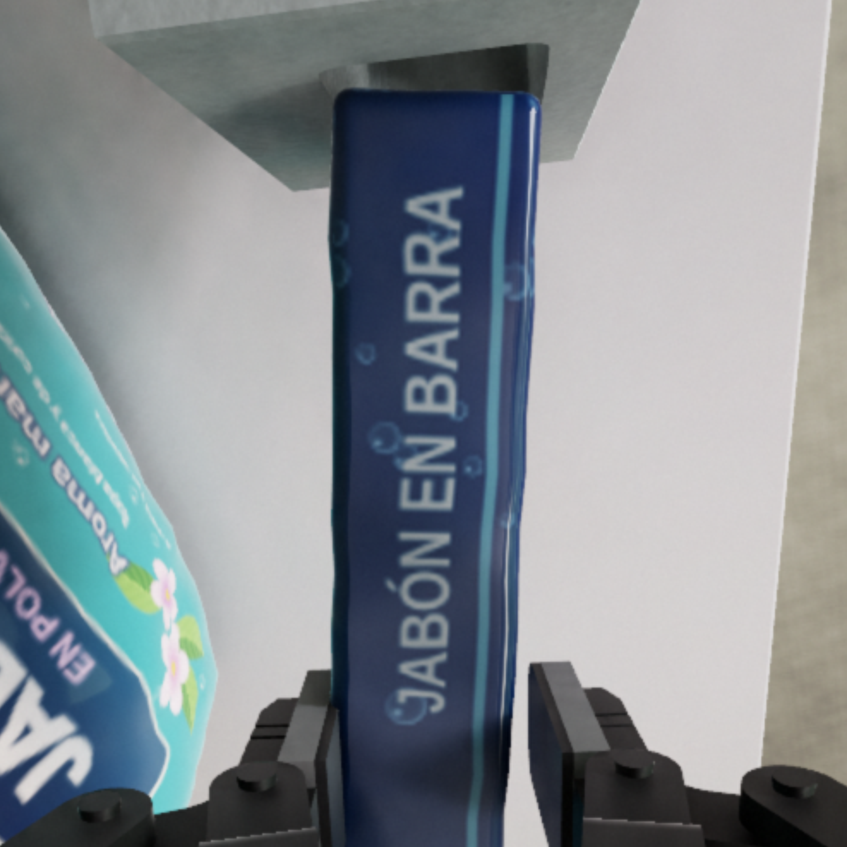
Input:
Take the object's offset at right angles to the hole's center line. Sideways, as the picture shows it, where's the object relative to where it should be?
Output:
Too far left
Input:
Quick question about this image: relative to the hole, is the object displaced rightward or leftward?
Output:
It's displaced leftward.
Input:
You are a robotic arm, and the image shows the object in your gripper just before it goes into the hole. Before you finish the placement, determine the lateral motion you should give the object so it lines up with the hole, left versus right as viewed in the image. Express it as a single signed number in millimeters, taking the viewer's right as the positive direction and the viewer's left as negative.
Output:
+1.9 mm
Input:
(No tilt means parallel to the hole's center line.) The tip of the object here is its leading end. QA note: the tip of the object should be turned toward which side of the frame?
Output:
Left
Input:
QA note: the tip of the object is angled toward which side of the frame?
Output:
Right
